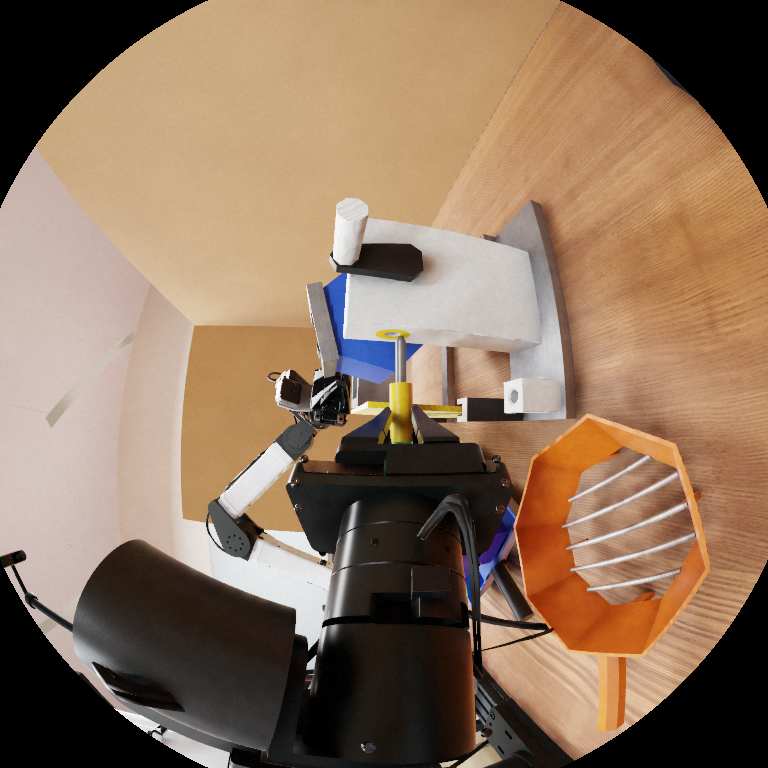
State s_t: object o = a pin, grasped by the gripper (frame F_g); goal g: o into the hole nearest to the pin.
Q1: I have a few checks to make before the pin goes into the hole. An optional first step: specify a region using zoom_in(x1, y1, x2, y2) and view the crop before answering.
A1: zoom_in(350, 290, 450, 390)
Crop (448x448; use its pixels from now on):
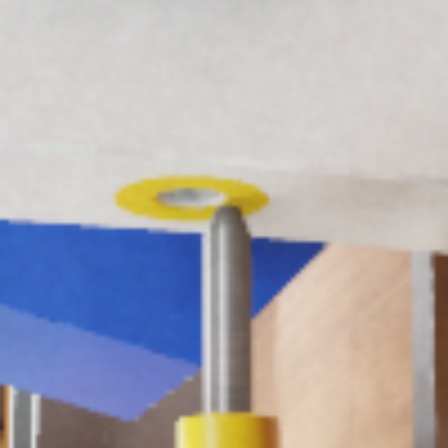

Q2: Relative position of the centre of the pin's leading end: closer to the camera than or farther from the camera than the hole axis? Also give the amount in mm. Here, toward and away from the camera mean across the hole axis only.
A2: Can't tell exactly from this view: probably between 7.0 mm closer and 4.0 mm farther. A closer look or another angle would help.
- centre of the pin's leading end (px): (227, 207)
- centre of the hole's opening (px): (190, 199)
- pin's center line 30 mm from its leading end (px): (228, 383)
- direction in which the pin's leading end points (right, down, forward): [0.01, -0.99, 0.15]
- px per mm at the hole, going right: 6.0
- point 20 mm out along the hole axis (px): (189, 316)
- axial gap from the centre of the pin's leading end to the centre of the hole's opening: 0.8 mm
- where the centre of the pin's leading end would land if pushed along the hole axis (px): (227, 203)
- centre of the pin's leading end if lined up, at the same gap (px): (190, 204)
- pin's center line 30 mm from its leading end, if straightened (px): (226, 383)
